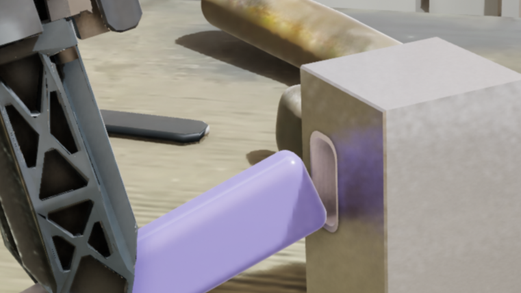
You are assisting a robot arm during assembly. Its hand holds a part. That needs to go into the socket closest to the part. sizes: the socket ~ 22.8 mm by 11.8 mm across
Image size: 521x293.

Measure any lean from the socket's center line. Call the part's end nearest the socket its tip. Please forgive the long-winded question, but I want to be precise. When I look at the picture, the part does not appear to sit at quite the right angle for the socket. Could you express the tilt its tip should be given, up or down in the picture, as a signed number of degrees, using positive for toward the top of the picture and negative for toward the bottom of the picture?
-15°

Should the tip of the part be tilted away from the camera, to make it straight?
Yes

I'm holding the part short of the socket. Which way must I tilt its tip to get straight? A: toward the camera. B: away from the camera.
B

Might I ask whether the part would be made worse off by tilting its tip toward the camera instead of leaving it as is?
Yes
